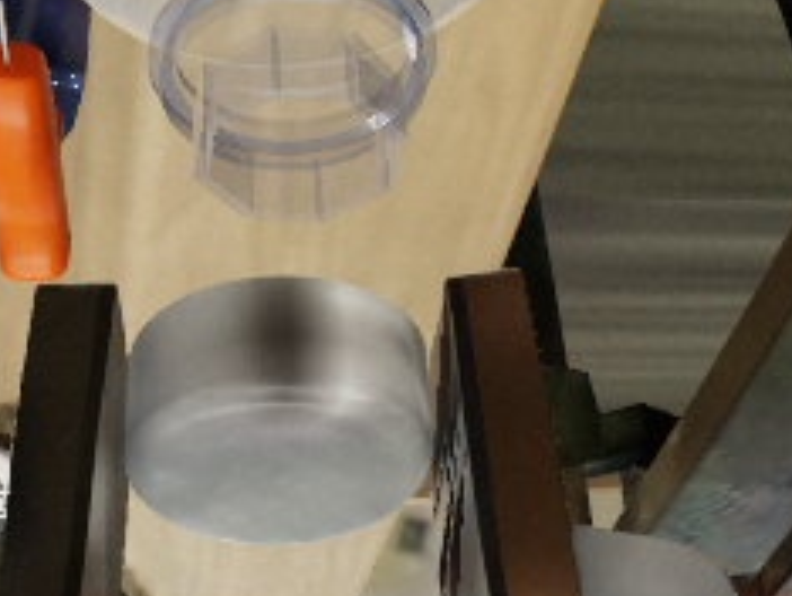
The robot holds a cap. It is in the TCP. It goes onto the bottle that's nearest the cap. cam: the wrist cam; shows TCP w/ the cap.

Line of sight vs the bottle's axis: 50°
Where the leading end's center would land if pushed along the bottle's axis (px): (269, 145)
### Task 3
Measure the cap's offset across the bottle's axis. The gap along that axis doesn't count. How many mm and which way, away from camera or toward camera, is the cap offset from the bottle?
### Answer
2.2 mm toward the camera.
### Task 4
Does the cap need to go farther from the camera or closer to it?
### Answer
Farther from the camera, by 2.2 mm.
